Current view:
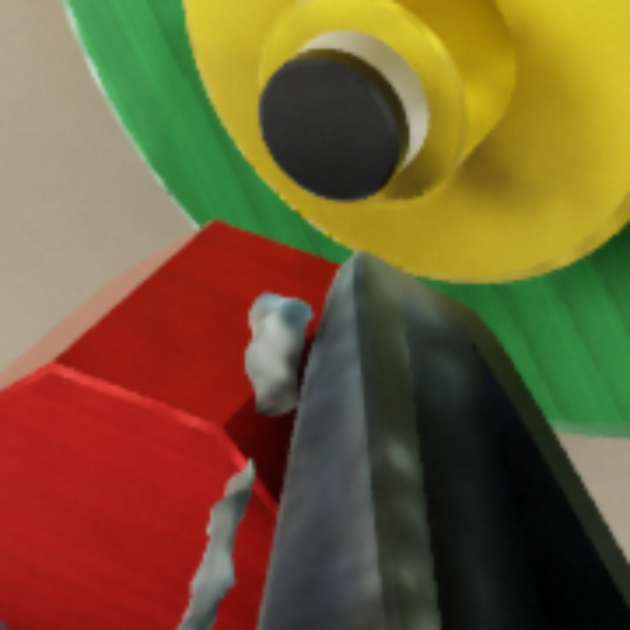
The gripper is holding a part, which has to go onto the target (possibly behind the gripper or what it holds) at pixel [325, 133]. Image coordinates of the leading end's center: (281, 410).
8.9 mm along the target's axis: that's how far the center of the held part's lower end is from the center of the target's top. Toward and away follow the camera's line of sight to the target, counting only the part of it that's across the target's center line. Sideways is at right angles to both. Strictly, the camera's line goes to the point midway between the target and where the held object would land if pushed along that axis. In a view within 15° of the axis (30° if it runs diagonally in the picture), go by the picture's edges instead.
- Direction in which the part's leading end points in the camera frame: [0.42, -0.51, 0.75]
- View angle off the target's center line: 38°
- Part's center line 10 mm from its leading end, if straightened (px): (182, 521)
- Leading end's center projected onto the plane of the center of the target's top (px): (357, 323)
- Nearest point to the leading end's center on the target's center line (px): (242, 213)
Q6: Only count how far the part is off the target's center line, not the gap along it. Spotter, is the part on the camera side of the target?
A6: No
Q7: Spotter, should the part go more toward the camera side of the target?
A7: Yes
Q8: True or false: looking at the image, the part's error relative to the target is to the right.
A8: True
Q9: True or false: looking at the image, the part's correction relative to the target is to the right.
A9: False
